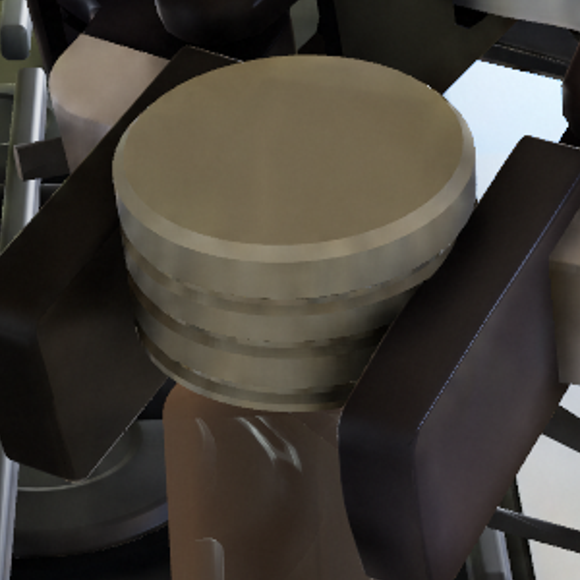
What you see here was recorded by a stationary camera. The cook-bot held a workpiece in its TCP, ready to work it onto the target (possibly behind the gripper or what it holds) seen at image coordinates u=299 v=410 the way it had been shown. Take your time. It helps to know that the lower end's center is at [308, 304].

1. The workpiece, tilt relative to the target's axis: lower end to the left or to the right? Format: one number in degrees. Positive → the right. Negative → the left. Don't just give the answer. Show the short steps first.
Lower end at [308, 304]
10 mm back along its center line: [300, 212]
If it were straight, that would be at [307, 203]
The difference has a component of 7.0 px to the left
At about 11.54 px/mm, that's 7.0 / 11.54 = 0.6 mm
Its upper end leans asin(0.6 / 10) = 3° that way, so its lower end points to the right
Final answer: 3
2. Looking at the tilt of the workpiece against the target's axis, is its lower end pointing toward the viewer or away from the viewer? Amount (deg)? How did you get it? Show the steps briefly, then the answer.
If it were straight, the workpiece would be seen about 61° from end-on
It's seen about 53° from end-on
Its upper end leans 61 - 53 = 8° toward the viewer, so its lower end points away from the viewer
Final answer: 8 deg away
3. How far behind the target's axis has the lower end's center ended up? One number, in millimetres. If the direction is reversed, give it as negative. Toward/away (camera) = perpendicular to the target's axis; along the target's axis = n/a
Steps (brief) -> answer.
Lower end at [308, 304], target at [299, 410]
Gap along the axis ≈ 12.2 mm
Pushed straight on, it lands at [310, 421]
Its miss has a component of 11.1 px toward the viewer
Scale that way ≈ 5.6 px/mm
Offset = 11.1 / 5.6 = 2.0 mm
Final answer: -2.0
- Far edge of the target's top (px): [298, 343]
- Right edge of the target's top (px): [435, 408]
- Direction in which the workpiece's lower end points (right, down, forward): [-0.01, 0.74, 0.67]
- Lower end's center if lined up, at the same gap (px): [296, 293]
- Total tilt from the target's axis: 9 deg
